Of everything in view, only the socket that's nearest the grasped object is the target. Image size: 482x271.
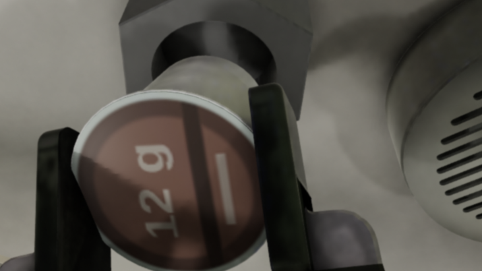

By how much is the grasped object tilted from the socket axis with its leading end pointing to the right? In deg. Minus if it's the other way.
8
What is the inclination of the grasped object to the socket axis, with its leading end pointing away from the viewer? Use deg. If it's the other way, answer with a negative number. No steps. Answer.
15
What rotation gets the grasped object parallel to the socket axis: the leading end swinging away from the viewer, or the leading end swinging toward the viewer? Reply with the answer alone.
Toward
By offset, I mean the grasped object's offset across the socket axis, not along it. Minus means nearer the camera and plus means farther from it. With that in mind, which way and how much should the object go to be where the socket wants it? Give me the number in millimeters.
-5.8 mm
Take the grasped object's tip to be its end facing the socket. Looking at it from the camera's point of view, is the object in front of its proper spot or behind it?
behind
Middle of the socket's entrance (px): x=213, y=75
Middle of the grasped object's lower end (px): x=208, y=110
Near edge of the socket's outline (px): x=220, y=21
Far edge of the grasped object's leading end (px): x=200, y=161
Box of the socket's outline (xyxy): [151, 21, 276, 123]
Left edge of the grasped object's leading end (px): x=151, y=100
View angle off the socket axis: 36°
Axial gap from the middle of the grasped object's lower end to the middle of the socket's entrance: 10.3 mm
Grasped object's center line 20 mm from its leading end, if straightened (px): x=202, y=157
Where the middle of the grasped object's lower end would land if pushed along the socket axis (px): x=210, y=90
